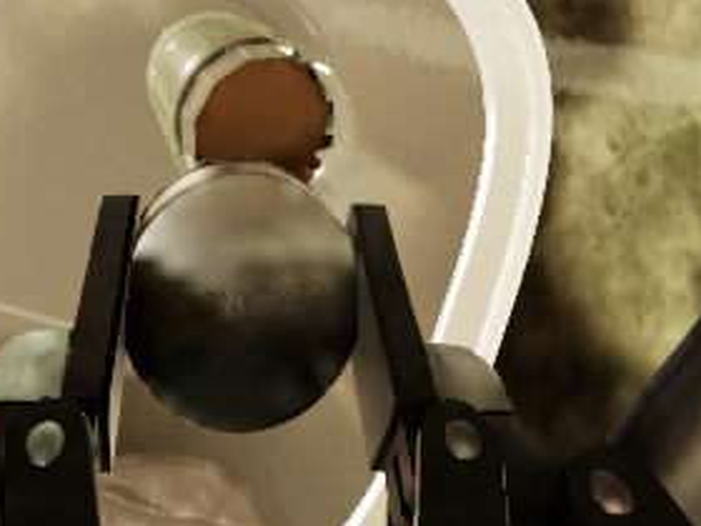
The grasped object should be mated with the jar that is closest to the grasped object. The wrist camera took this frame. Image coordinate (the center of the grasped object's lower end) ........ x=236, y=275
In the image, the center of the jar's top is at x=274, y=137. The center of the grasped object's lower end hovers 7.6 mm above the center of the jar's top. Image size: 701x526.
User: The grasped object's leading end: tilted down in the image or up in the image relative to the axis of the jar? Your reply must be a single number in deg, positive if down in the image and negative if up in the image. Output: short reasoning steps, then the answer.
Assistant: Leading end at x=236, y=275
10 mm back along its center line: x=240, y=291
If it were straight, that would be at x=248, y=300
The difference has a component of 9.1 px up in the image
At about 5.49 px/mm, that's 9.1 / 5.49 = 1.7 mm
Its back end leans asin(1.7 / 10) = 10° that way, so its leading end points down in the image
Final answer: 10

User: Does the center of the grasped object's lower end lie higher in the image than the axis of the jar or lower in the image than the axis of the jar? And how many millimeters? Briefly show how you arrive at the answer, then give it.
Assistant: Leading end at x=236, y=275, jar at x=274, y=137
Gap along the axis ≈ 7.6 mm
Pushed straight on, it lands at x=229, y=258
Its miss has a component of 117.6 px down in the image
Scale that way ≈ 4.78 px/mm
Offset = 117.6 / 4.78 = 24.6 mm
Final answer: Lower, 24.6 mm

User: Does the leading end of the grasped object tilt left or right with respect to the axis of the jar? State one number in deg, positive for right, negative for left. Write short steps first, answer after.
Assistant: Leading end at x=236, y=275
10 mm back along its center line: x=240, y=291
If it were straight, that would be at x=248, y=300
The difference has a component of 7.5 px left
At about 5.38 px/mm, that's 7.5 / 5.38 = 1.4 mm
Its back end leans asin(1.4 / 10) = 8° that way, so its leading end points right
Final answer: 8
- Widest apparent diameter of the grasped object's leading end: 243 px
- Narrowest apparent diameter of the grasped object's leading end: 225 px
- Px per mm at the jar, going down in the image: 4.7
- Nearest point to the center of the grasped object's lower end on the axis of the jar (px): x=284, y=147
